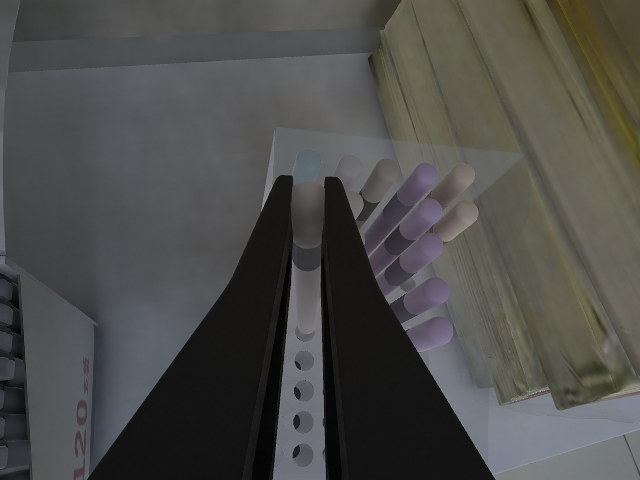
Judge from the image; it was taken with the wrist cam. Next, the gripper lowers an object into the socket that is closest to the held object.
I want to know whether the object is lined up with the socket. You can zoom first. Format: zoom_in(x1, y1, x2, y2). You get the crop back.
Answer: zoom_in(260, 280, 360, 380)
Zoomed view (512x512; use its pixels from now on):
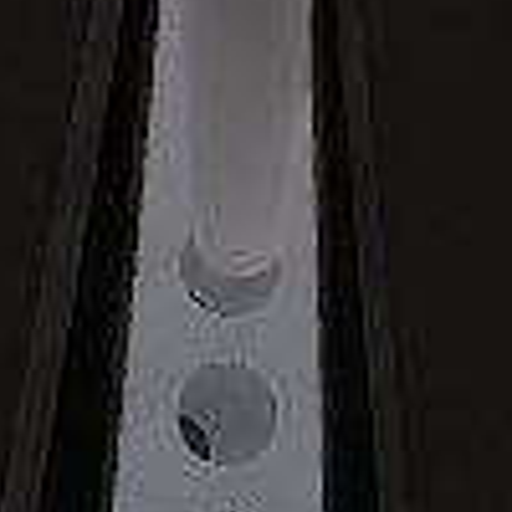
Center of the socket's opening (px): (230, 265)
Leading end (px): (240, 235)
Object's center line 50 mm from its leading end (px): (241, 100)
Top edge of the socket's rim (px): (230, 214)
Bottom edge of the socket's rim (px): (229, 317)
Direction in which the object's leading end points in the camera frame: [-0.03, 0.37, 0.93]
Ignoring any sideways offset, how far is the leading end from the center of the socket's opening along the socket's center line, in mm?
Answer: Can't tell exactly from nearly end-on: probably 0 to 19 mm. A look from the side would settle it.
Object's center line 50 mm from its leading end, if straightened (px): (346, 112)
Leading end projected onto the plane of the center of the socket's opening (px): (227, 249)
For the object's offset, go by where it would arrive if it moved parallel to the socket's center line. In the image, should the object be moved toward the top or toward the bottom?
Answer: Bottom
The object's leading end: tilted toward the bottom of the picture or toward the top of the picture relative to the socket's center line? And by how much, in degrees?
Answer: Down, 1°
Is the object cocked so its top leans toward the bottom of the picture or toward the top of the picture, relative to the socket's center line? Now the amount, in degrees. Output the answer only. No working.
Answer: Up, 1°
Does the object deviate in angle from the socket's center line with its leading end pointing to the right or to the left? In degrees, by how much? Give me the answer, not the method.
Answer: Right, 9°
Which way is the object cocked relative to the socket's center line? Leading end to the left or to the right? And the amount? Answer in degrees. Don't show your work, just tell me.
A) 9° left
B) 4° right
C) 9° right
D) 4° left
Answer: C
